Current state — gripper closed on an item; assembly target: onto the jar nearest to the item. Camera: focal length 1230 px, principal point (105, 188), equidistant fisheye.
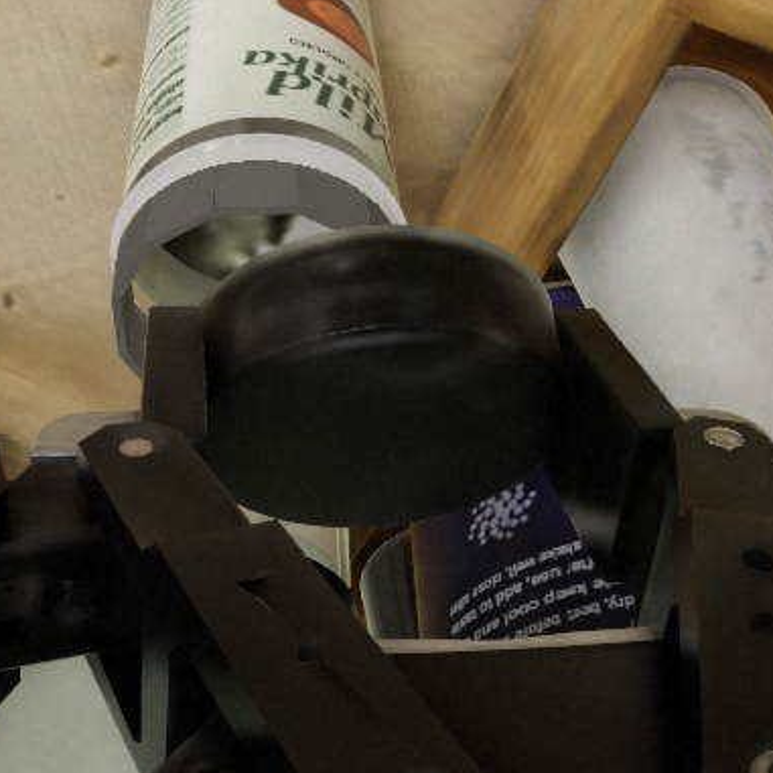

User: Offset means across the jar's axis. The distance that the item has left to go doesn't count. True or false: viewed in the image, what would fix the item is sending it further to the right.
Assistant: False

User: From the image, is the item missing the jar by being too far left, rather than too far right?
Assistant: No

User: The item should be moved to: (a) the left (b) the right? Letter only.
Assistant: a

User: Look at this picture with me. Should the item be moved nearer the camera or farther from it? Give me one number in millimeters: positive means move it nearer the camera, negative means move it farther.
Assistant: -6.5 mm

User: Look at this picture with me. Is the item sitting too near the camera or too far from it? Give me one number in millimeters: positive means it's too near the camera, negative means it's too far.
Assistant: +6.5 mm

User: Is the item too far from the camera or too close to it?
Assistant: Too close to the camera, by 6.5 mm.

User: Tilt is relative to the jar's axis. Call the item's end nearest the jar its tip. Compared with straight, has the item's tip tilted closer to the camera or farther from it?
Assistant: Closer to the camera.

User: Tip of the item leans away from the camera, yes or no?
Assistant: No

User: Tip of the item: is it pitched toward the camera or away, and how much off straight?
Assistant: Toward, 11.8°
